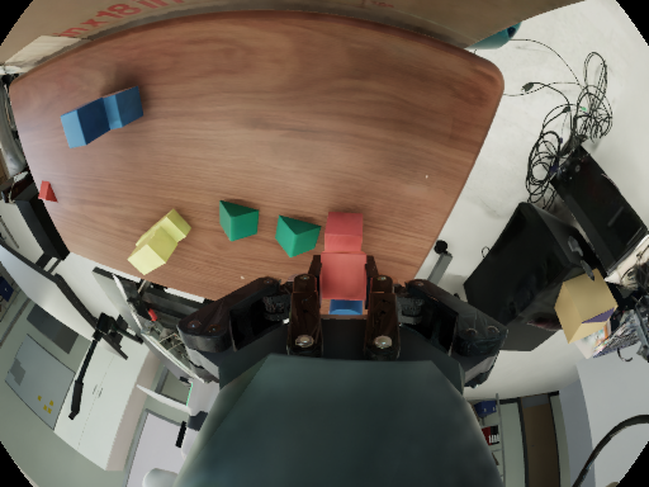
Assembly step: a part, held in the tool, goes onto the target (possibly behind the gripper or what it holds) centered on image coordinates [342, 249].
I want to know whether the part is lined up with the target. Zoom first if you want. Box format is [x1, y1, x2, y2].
[280, 190, 410, 320]
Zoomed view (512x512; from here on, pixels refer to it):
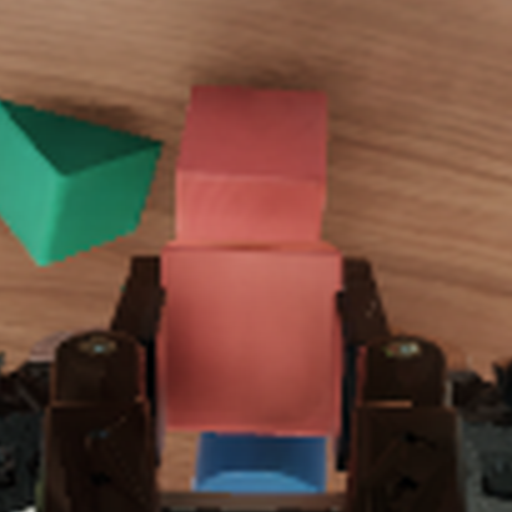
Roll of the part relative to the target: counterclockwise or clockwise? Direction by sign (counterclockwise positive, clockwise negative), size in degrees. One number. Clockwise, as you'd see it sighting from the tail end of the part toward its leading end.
1.3
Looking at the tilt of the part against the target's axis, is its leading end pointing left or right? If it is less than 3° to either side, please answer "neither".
neither
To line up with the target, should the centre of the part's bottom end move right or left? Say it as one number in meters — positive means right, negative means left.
-0.0019
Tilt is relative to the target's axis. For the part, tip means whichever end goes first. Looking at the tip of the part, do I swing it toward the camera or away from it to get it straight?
Toward
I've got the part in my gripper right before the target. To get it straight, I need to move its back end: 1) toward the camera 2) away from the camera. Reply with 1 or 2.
2
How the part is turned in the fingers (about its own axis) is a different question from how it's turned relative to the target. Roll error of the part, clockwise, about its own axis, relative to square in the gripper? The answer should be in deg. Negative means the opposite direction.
1.1
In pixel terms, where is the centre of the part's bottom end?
[249, 319]
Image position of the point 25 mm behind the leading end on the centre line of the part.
[251, 340]
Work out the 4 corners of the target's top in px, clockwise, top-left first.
[173, 172], [327, 182], [315, 290], [175, 280]
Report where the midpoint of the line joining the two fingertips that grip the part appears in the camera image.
[250, 309]
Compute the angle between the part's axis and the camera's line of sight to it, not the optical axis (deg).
7.8°
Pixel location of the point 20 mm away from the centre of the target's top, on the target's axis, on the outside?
[240, 307]
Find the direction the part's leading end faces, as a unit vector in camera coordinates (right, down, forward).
[0.06, -0.03, 1.00]
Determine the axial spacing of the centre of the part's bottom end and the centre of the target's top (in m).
0.0232 m
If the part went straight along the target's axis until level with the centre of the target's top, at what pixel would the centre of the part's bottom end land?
[257, 233]
